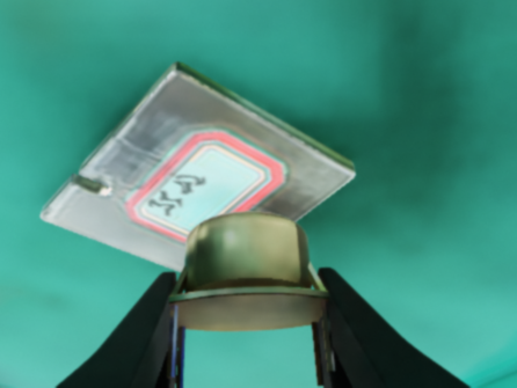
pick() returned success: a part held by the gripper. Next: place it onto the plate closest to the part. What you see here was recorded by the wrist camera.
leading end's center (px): (246, 231)
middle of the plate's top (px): (192, 198)
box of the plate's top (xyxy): [37, 62, 360, 286]
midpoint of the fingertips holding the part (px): (247, 291)
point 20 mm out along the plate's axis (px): (185, 274)
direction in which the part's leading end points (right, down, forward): [-0.04, -0.81, 0.59]
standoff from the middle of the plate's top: 0.010 m
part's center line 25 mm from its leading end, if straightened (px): (247, 345)
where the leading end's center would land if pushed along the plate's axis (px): (246, 195)
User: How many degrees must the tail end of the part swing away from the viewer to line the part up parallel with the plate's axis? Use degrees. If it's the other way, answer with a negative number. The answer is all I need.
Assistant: -13
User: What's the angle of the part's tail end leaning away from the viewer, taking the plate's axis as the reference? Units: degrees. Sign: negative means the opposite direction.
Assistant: 13
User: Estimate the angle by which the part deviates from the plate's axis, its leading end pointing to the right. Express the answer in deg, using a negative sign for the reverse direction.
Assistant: -2
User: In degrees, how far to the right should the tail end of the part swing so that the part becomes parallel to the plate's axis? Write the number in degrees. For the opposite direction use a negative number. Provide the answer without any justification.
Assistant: -2
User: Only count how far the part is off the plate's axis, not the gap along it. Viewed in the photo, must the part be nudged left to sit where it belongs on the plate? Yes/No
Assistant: Yes
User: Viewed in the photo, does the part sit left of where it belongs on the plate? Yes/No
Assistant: No
